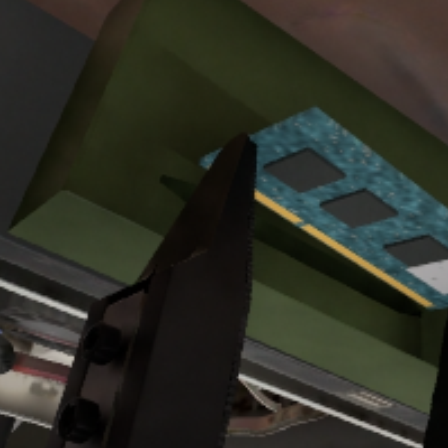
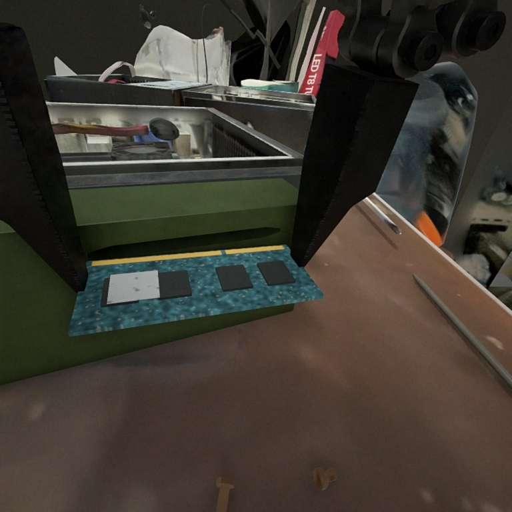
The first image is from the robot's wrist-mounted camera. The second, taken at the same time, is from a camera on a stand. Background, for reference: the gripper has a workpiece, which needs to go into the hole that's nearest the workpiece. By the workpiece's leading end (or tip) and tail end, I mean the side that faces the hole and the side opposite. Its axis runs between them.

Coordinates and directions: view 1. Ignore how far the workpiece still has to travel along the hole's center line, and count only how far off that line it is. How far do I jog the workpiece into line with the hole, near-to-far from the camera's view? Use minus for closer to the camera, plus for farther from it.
-2.0 mm

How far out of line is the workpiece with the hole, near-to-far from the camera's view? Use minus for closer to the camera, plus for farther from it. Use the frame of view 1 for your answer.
+2.0 mm

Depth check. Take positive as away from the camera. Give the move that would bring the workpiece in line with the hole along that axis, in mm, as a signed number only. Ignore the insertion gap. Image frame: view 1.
-2.0

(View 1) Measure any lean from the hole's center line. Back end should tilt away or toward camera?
toward

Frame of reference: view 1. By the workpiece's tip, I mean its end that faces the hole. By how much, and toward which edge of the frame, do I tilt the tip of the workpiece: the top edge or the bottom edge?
3.6° toward the bottom edge

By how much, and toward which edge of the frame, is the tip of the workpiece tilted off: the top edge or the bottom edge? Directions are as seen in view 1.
3.6° toward the top edge

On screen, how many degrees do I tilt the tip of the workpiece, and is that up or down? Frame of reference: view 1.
3.6°, down
